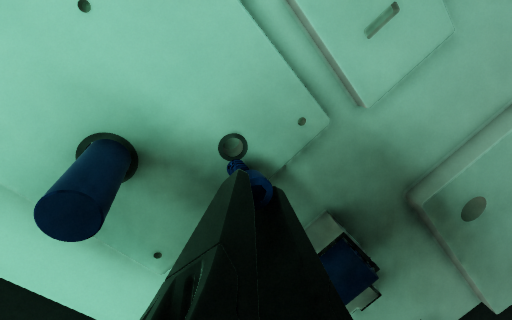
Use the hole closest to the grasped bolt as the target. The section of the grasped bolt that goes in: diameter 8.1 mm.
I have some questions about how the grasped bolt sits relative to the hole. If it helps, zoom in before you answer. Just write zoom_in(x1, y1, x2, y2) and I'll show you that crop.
zoom_in(180, 110, 290, 220)
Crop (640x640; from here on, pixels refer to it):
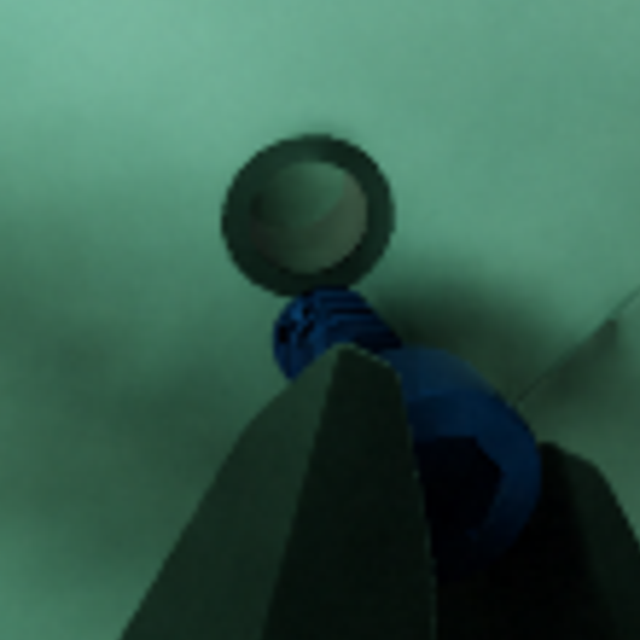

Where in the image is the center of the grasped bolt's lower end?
(323, 334)

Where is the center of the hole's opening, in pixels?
(309, 219)

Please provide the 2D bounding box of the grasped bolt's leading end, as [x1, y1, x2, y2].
[269, 282, 375, 385]

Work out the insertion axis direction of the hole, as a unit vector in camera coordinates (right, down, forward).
[-0.22, -0.38, 0.90]

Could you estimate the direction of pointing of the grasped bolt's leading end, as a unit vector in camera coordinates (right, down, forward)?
[-0.32, -0.30, 0.90]

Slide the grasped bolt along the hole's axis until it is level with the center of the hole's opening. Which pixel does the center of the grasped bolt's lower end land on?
(319, 324)

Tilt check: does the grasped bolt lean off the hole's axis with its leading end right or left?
left

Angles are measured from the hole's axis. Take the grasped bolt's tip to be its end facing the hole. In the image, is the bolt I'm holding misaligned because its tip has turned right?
No

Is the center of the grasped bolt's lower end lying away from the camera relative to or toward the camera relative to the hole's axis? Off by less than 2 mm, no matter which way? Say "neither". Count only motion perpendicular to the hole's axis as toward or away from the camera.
away
